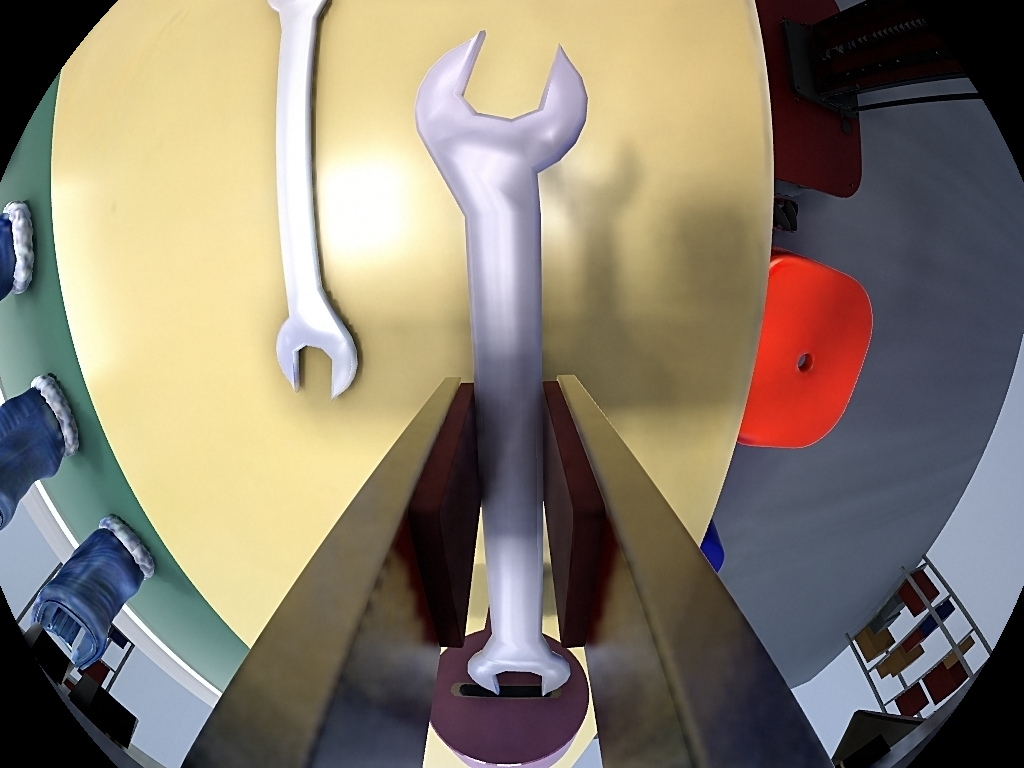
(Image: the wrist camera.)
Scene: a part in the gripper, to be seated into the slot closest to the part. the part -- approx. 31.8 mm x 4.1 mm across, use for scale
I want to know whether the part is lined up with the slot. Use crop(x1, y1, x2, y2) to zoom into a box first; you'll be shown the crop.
crop(310, 350, 680, 720)
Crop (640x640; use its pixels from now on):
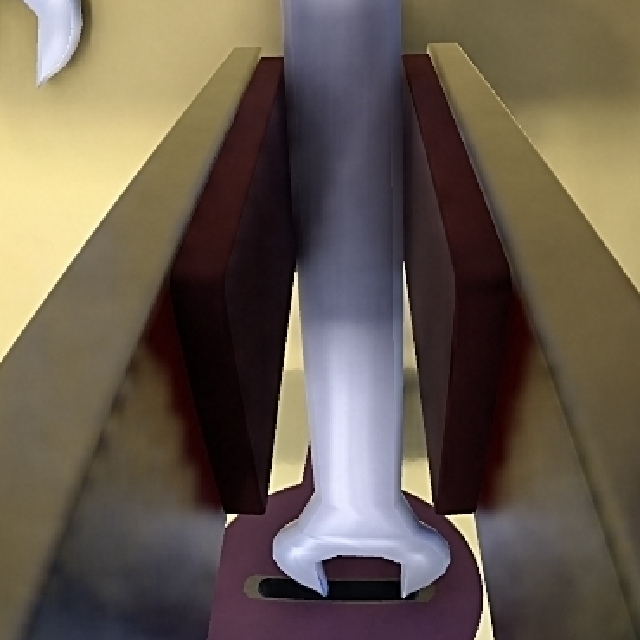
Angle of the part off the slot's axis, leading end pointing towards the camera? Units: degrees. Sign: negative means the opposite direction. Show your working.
If it were straight, the part would be seen about 19° from end-on
It's seen about 25° from end-on
Its rear end leans 25 - 19 = 6° further from the camera, so its leading end points nearer to the camera
Final answer: 6
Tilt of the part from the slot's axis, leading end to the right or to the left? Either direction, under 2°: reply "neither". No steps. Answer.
neither
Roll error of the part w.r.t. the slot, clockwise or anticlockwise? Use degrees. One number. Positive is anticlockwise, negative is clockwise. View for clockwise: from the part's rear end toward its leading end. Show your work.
Across its leading end, its midline runs from (321, 590) to (405, 593)
Matched to the slot, that would run from (321, 592) to (405, 592)
So it's rolled about 3° clockwise
Final answer: -3
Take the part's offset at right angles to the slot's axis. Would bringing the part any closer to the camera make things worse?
Yes
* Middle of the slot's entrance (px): (338, 590)
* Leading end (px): (363, 592)
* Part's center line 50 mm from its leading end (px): (358, 451)
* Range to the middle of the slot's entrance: 14.7 cm
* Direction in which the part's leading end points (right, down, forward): [0.03, 0.95, 0.31]
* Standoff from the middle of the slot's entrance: 3.5 mm
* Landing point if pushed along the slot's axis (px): (363, 597)
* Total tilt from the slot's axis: 6°
